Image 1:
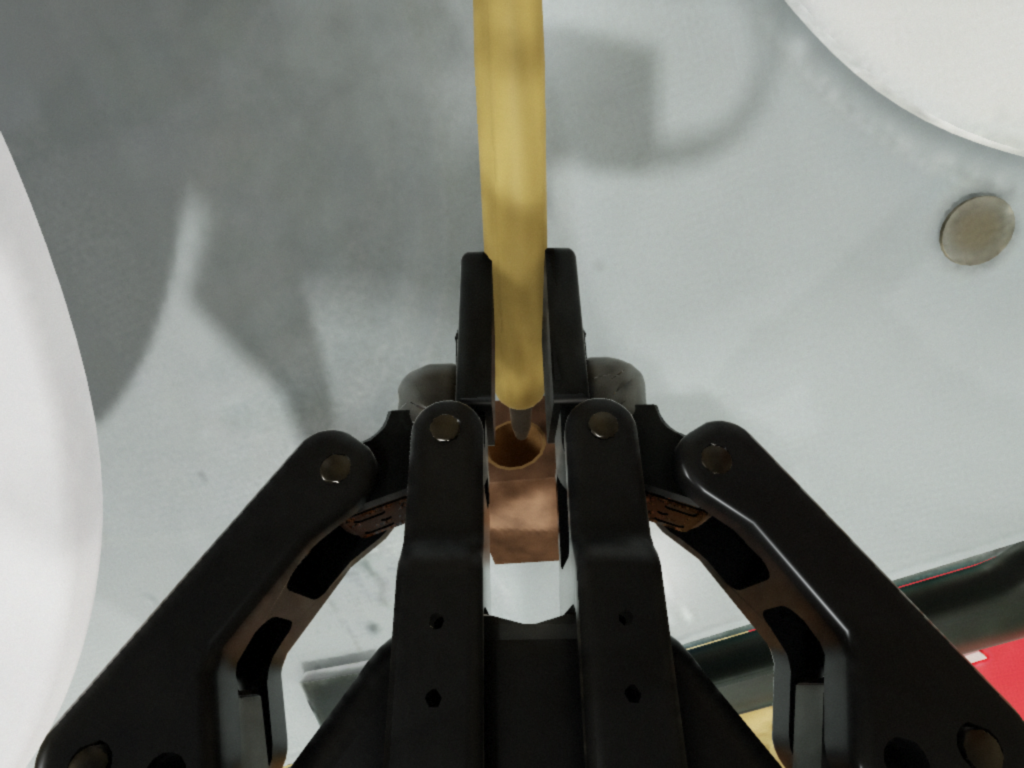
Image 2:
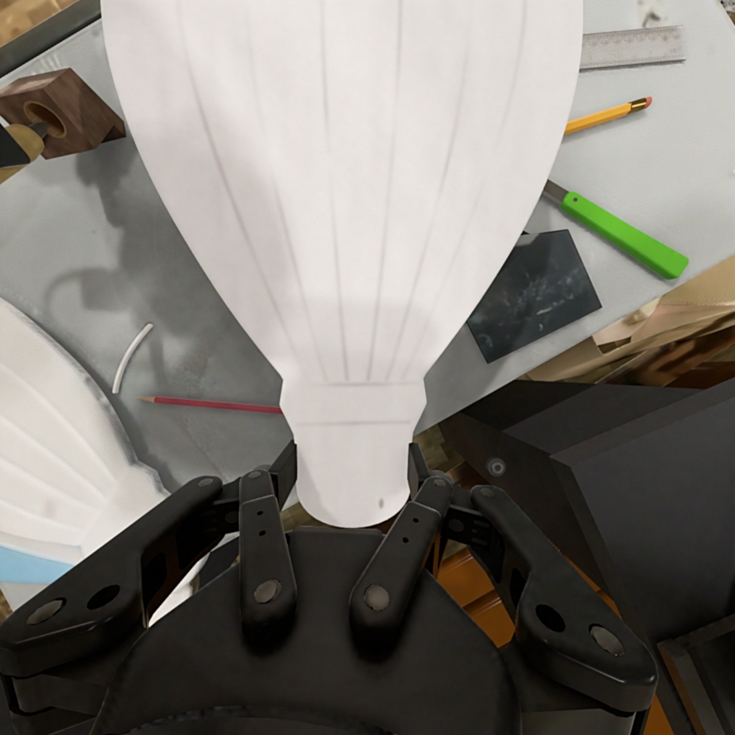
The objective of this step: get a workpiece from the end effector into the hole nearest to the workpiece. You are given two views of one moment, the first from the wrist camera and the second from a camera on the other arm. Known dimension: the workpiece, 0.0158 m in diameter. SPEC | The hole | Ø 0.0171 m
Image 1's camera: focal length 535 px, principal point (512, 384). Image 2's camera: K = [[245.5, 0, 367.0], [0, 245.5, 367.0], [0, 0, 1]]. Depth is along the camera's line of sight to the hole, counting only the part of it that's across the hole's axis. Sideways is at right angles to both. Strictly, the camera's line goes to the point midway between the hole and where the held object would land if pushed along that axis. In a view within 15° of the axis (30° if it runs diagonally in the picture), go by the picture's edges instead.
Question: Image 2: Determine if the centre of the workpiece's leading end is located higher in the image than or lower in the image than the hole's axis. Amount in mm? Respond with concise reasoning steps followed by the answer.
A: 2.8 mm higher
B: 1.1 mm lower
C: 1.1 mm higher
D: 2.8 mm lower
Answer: Leading end at (45, 125), hole at (45, 120)
Gap along the axis ≈ 1.2 mm
Pushed straight in, it lands at (45, 124)
Its miss has a component of 3.1 px down in the image
Scale that way ≈ 2.73 px/mm
Offset = 3.1 / 2.73 = 1.1 mm
=> B
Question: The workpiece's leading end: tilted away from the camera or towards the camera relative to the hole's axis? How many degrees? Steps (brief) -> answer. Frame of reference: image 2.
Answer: If it were straight, the workpiece would be seen about 34° from end-on
It's seen about 42° from end-on
Its tail end leans 42 - 34 = 8° away from the camera, so its leading end points towards the camera
=> 8 degrees towards
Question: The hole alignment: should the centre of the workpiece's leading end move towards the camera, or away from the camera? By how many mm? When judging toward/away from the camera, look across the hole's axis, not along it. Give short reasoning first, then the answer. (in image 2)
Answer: Image 2: leading end at (45, 125), hole at (45, 120)
Image 1: leading end at (521, 435), hole at (514, 443)
Let g be the gap along the axis, d the offset away from image 2's camera, and s the offset downward in image 2
s ≈ 1.1 mm
In image 2 it looks 3.0 mm out along the axis: 0.55 g + 0.83 d = 3.0
In image 1 it looks 2.7 mm across the axis (right is positive): 1.0 d - 0.05 s = 2.7
Solving: g = 1.3 mm, d = 2.8 mm
=> 2.8 mm towards
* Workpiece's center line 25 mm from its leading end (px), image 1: (519, 376)
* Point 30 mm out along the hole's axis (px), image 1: (495, 372)
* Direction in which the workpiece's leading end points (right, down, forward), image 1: [0.03, 0.70, 0.71]
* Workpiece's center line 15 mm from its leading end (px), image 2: (32, 134)
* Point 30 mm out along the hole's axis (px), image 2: (26, 137)
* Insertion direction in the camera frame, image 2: [-0.21, -0.86, 0.47]
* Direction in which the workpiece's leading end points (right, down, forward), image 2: [-0.07, -0.88, 0.47]
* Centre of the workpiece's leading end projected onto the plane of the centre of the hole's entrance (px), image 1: (522, 438)
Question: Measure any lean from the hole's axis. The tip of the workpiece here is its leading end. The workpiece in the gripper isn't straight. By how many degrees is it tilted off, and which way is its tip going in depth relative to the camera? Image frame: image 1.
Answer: 2°, tip away from the camera
